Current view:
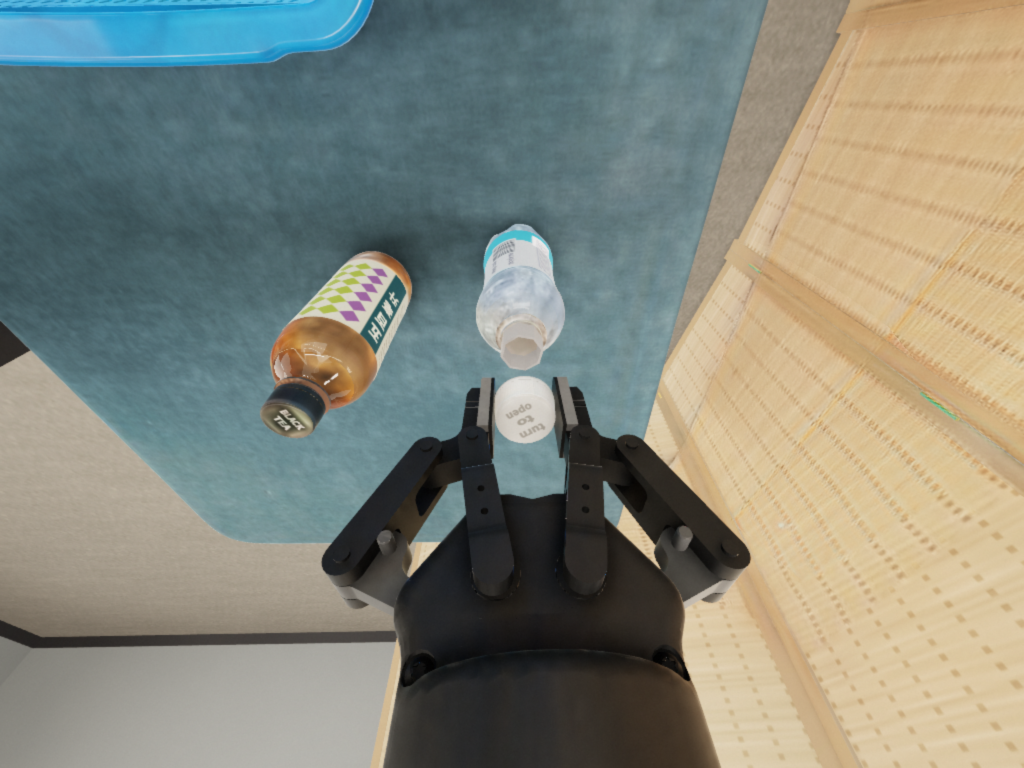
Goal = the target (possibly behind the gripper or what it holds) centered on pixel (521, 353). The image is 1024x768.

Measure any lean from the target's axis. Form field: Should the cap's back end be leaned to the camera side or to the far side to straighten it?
The back end should be leaned 10° to the far side.
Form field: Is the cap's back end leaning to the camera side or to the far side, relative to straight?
The back end leans 10° to the camera side.
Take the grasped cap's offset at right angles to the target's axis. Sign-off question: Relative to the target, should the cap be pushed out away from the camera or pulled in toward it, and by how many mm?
In toward the camera, 5.6 mm
